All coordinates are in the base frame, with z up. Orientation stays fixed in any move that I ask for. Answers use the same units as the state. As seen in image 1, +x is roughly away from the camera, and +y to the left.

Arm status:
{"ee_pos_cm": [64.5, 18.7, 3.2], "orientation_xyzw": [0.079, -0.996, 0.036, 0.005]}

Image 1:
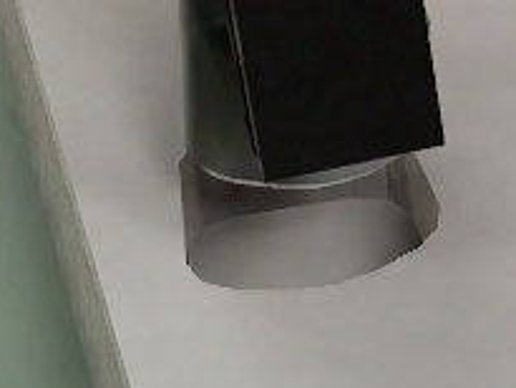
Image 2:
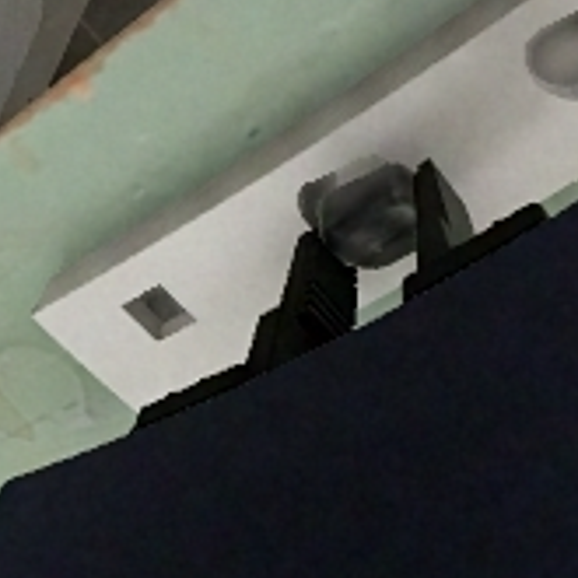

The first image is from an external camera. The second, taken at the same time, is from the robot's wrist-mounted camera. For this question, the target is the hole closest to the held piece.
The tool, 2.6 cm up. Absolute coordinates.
[64.5, 18.7, 5.8]
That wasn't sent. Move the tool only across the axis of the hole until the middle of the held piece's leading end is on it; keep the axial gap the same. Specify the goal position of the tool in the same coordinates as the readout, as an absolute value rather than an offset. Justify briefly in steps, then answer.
Now at [64.5, 18.7, 3.2]
Move by [-0.6, -0.1, 0.0]
x: 64.5 - 0.6 = 63.9
y: 18.7 - 0.1 = 18.6
z: 3.2 + 0.0 = 3.2
Answer: [63.9, 18.6, 3.2]
